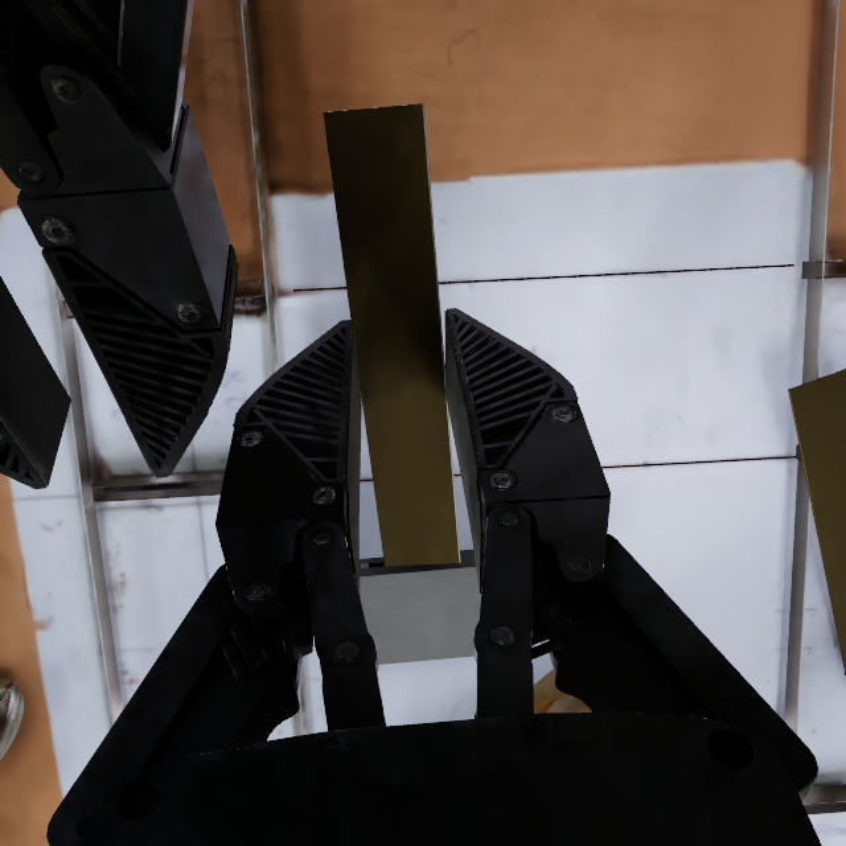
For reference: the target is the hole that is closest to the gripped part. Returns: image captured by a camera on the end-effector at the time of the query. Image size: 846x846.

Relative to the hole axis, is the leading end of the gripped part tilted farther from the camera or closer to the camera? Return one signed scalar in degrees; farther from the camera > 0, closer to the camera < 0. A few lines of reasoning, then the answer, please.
If it were straight, the gripped part would be seen about 45° from end-on
It's seen about 52° from end-on
Its tail end leans 52 - 45 = 7° farther from the camera, so its leading end points closer to the camera
=> -7

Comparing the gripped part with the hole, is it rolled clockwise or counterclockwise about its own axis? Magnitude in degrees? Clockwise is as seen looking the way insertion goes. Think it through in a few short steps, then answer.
Across its leading end, its midline runs from (384, 565) to (460, 562)
Matched to the hole, that would run from (384, 567) to (460, 559)
So it's rolled about 5° clockwise
=> Clockwise, 5°

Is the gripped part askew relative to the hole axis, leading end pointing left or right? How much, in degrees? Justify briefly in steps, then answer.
Leading end at (422, 563)
50 mm back along its center line: (407, 422)
If it were straight, that would be at (412, 434)
The difference has a component of 4.3 px left
At about 3.59 px/mm, that's 4.3 / 3.59 = 1.2 mm
Its tail end leans asin(1.2 / 50) = 1° that way, so its leading end points right
=> Right, 1°

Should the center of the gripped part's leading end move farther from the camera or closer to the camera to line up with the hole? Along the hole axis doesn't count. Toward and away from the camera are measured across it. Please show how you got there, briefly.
Leading end at (422, 563), hole at (406, 562)
Gap along the axis ≈ 4.4 mm
Pushed straight in, it lands at (423, 574)
Its miss has a component of 13.2 px closer to the camera
Scale that way ≈ 2.28 px/mm
Offset = 13.2 / 2.28 = 5.8 mm
=> Farther

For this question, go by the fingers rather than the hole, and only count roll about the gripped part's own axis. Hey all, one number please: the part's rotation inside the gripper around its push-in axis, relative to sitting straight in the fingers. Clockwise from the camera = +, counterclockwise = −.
5°

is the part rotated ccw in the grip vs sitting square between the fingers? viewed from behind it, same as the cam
no

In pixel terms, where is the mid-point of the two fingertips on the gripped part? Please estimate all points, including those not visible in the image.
(401, 358)

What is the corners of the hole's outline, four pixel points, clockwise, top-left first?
(368, 563), (444, 556), (445, 561), (368, 567)

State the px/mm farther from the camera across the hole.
2.2

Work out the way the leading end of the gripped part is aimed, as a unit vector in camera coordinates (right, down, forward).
[0.09, 0.88, 0.46]

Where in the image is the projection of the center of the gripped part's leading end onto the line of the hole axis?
(405, 552)
